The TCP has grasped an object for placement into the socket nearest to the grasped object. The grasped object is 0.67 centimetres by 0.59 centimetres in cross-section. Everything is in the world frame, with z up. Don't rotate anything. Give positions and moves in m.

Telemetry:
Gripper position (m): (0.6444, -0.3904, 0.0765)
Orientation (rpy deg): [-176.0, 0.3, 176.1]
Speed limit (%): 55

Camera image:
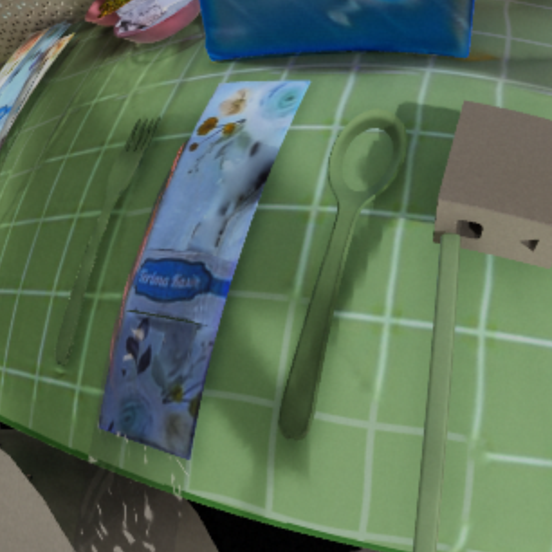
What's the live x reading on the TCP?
0.6444
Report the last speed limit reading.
55%
